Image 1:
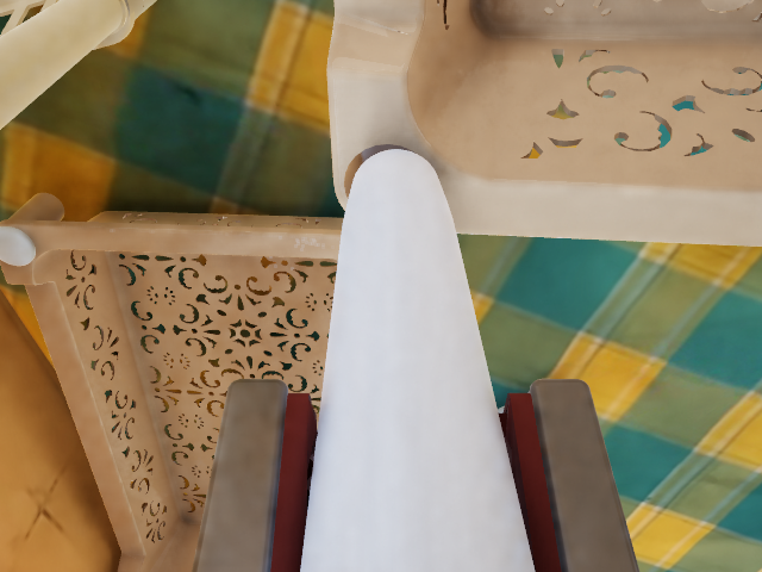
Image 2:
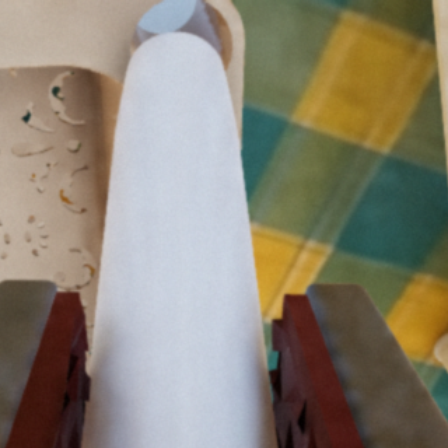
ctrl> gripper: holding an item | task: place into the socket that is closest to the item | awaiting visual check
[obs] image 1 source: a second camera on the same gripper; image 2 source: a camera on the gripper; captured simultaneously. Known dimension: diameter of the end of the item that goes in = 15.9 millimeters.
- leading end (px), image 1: x=395, y=191
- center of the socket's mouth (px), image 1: x=389, y=186
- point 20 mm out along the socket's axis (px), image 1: x=377, y=246
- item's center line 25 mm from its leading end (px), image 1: x=399, y=254
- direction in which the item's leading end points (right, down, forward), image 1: [0.00, -0.46, 0.89]
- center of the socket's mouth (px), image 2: x=181, y=49
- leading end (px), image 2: x=175, y=77
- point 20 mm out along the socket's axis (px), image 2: x=199, y=95
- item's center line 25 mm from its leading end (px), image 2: x=176, y=168
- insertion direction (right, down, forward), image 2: [-0.12, -0.55, 0.82]
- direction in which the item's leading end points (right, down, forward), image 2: [-0.01, -0.67, 0.74]
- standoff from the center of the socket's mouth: 6.1 mm
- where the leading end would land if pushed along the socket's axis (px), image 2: x=171, y=64
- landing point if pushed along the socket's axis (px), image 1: x=398, y=174
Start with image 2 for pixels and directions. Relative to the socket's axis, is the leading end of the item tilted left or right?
right
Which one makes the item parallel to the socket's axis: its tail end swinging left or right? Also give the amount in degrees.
8.3° right
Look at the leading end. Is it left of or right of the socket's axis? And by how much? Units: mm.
2.3 mm left
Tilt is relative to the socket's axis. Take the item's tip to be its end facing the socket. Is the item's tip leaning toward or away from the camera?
It's leaning toward the camera.
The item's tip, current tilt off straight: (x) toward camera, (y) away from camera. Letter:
x
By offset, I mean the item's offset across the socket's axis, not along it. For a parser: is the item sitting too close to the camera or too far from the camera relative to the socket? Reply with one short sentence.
It is too far from the camera.
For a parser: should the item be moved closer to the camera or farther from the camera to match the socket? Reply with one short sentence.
It should be moved closer to the camera.
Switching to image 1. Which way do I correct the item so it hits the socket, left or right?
left
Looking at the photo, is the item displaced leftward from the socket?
No
